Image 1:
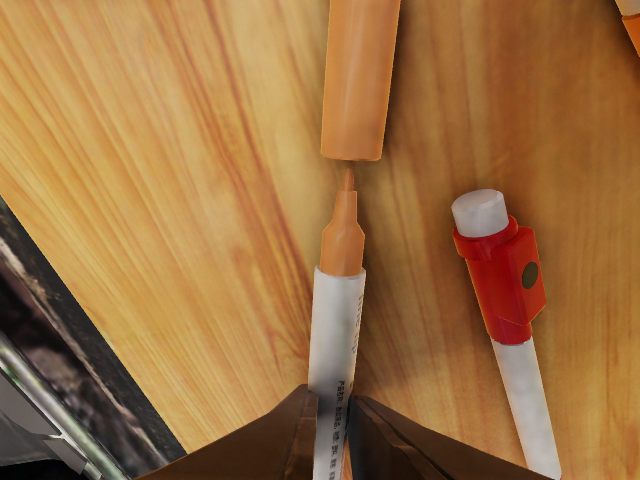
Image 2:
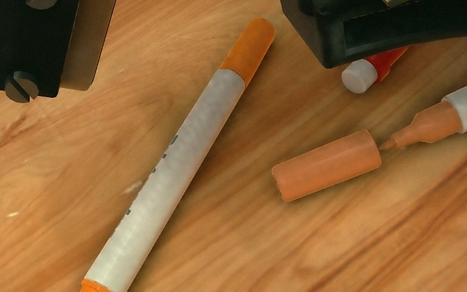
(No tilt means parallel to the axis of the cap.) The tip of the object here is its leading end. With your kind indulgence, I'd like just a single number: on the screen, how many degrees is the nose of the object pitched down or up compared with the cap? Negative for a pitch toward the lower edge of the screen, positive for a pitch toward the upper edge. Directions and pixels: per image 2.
-3°
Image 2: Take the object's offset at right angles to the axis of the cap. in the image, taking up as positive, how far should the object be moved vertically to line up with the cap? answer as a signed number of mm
+1.1 mm
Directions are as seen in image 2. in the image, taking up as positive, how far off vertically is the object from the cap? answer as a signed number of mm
-1.1 mm
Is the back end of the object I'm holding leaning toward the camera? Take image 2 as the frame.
Yes.
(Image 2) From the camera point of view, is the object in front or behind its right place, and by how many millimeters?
Behind, 1.9 mm
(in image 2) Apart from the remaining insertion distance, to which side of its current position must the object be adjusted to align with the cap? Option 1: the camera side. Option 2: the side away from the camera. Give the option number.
1
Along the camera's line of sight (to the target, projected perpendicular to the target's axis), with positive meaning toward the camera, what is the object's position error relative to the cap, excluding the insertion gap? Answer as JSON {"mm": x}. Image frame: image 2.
{"mm": -1.9}
